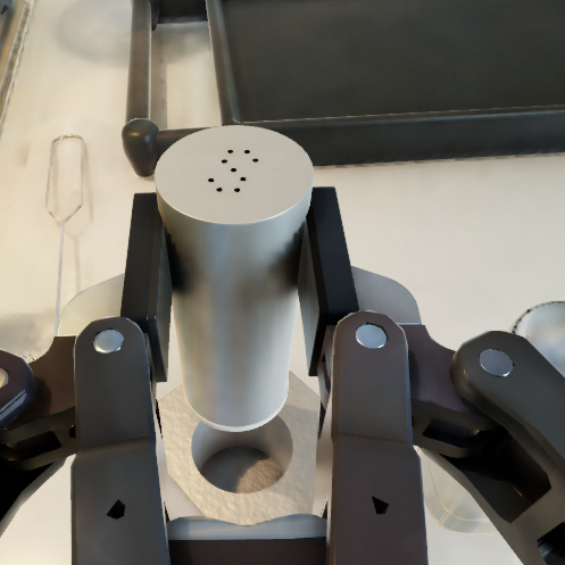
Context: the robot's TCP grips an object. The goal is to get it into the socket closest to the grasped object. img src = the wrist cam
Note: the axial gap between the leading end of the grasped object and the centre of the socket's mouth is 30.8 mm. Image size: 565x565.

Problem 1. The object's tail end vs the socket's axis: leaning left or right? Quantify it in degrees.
0.5 degrees left
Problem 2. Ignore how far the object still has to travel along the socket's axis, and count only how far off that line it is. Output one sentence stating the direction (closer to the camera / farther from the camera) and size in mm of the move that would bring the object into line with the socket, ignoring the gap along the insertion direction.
Move it 4.9 mm closer to the camera.
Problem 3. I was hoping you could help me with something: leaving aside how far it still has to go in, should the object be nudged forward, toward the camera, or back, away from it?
forward
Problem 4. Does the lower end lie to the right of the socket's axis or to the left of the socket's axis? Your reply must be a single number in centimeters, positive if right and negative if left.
-0.27
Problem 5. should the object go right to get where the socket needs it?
yes
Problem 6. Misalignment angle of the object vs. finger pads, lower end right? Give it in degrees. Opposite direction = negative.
0.0
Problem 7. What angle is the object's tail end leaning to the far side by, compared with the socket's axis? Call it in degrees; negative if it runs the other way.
-0.5
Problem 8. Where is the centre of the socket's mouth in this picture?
(241, 445)
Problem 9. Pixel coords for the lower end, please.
(235, 385)
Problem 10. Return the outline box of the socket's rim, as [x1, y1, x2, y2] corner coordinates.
[191, 401, 293, 493]
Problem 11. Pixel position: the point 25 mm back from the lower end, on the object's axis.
(235, 336)
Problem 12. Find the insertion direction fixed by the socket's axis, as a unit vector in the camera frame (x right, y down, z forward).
[0.02, 0.61, 0.79]
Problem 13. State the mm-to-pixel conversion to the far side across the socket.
2.6
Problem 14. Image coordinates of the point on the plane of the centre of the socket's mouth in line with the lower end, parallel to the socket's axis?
(234, 432)
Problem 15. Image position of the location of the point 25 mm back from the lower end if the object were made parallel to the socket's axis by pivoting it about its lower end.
(235, 335)
